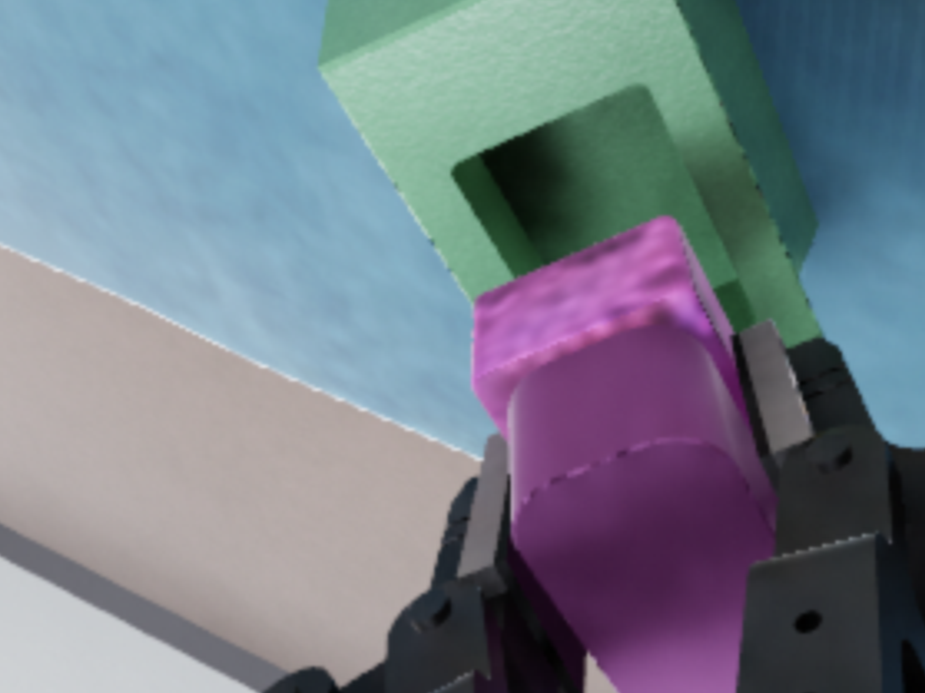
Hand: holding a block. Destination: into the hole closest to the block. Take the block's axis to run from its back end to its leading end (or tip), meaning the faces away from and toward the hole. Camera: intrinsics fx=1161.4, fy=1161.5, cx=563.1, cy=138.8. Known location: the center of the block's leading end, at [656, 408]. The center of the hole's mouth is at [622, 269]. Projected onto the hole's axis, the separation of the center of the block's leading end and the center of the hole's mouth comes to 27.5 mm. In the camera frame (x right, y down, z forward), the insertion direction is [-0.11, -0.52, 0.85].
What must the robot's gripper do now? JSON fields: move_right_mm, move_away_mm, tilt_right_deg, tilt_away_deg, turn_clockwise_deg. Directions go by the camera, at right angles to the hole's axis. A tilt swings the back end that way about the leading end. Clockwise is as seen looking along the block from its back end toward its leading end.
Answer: {"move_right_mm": 0.2, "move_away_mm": -6.3, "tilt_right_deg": 2, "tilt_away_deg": 5, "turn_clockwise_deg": 1}
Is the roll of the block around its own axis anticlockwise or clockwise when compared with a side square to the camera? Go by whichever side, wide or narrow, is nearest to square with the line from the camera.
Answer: Anticlockwise
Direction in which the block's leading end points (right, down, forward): [-0.05, -0.46, 0.89]
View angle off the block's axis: 41 degrees
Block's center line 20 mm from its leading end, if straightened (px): [681, 509]
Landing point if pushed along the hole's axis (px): [628, 296]
